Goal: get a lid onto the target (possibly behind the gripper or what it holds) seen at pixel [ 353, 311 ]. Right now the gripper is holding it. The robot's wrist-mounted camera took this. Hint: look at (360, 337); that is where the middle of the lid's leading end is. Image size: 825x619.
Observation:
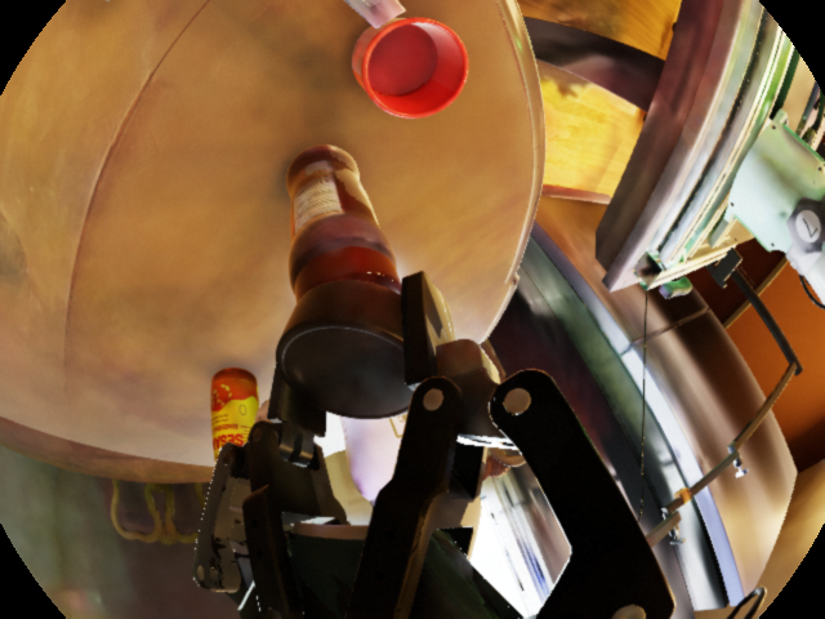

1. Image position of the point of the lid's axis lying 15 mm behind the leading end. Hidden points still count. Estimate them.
(353, 370)
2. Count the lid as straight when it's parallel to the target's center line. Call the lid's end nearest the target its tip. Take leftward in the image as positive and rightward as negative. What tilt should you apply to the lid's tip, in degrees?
20°
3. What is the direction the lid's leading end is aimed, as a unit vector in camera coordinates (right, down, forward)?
[0.05, -0.64, 0.77]
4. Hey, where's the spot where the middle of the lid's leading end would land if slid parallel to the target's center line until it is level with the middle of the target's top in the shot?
(353, 310)
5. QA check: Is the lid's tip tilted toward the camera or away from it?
The tip is tilted 15° away from the camera.
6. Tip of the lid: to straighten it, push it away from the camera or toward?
Toward
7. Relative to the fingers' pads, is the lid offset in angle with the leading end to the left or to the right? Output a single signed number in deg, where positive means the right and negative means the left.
0
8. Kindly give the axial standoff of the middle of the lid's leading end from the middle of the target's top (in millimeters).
12.0 mm
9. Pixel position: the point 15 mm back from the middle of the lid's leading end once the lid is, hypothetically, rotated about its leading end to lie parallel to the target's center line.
(371, 374)
